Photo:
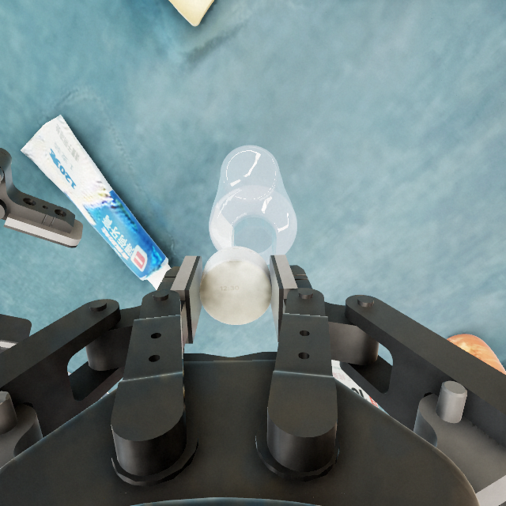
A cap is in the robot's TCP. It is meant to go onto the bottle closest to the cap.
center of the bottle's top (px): [254, 246]
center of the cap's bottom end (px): [236, 277]
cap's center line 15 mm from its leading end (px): [235, 291]
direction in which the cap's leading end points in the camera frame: [-0.03, -0.35, 0.94]
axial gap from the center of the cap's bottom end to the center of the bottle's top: 32 mm
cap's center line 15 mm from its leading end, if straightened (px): [235, 294]
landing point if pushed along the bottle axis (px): [238, 248]
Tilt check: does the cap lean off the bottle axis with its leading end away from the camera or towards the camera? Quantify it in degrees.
away, 5 deg
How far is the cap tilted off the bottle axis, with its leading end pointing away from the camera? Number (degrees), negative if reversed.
5
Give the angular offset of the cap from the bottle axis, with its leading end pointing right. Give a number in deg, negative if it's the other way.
-1
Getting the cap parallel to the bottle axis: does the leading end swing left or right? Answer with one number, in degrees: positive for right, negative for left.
1
